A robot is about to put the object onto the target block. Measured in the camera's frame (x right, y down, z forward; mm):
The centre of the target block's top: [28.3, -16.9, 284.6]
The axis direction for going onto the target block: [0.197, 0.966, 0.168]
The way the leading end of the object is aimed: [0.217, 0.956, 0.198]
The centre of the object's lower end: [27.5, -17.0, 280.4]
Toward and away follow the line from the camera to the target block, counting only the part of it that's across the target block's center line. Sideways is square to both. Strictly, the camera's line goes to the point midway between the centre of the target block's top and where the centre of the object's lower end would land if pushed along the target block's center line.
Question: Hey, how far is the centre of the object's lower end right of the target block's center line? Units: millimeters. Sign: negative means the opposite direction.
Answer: -0.3
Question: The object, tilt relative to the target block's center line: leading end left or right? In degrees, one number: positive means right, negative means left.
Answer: +1
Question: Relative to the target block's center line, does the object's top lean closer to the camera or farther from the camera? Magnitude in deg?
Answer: 2° closer
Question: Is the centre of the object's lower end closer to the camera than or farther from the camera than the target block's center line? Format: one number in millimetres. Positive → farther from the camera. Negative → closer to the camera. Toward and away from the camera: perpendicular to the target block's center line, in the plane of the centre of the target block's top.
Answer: -4.2
